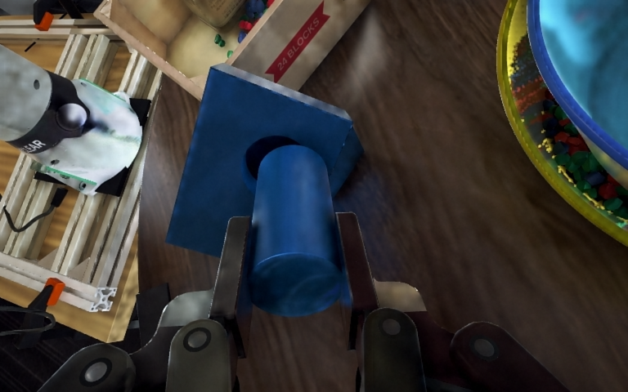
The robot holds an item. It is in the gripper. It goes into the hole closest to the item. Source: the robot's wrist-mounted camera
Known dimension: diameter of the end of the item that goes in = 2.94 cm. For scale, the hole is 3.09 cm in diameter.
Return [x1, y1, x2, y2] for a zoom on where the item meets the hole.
[170, 90, 410, 330]
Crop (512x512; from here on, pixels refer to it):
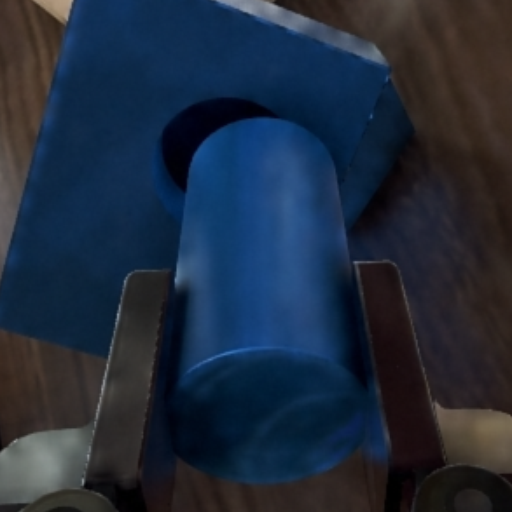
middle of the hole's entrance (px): (228, 171)
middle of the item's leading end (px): (262, 180)
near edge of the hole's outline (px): (232, 97)
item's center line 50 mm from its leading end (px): (266, 369)
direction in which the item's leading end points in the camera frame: [-0.06, -0.61, 0.79]
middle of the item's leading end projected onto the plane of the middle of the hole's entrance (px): (262, 173)
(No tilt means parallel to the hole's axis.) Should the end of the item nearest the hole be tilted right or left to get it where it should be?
right
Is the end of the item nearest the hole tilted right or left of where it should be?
left
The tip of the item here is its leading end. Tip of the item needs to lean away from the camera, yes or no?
Yes
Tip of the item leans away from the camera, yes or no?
No
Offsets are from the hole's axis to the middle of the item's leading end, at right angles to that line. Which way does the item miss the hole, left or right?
right
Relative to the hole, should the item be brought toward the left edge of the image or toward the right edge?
It should be brought toward the left edge.
